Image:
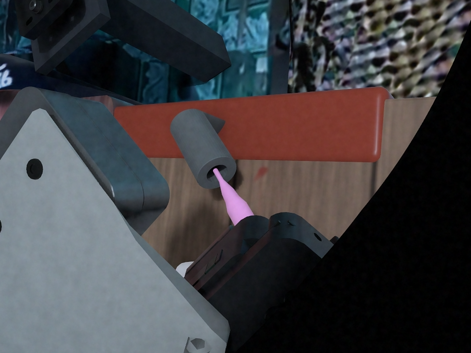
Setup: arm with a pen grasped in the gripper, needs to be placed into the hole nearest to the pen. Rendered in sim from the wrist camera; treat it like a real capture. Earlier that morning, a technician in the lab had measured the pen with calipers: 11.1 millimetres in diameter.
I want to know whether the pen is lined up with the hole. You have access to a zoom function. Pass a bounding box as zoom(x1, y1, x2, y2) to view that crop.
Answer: zoom(170, 130, 270, 230)
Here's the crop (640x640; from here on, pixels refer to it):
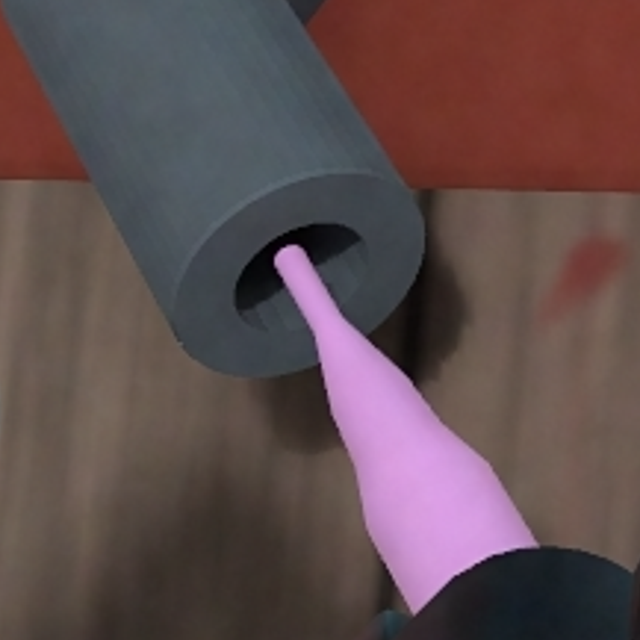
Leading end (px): [289, 257]
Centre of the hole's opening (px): [301, 278]
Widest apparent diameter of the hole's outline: 147 px
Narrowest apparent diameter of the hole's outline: 94 px
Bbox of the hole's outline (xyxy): [234, 222, 367, 331]
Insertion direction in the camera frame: [-0.42, -0.66, 0.62]
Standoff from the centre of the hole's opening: 2.3 mm
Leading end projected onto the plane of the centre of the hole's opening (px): [279, 240]
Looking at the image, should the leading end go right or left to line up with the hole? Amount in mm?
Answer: 0.0 mm
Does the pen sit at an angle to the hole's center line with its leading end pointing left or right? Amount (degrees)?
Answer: 0°
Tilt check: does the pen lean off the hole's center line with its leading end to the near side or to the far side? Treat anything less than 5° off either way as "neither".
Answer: neither
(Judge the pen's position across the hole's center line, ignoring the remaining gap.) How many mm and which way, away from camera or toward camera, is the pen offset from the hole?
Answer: 6.0 mm toward the camera.
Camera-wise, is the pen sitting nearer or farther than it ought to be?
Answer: nearer
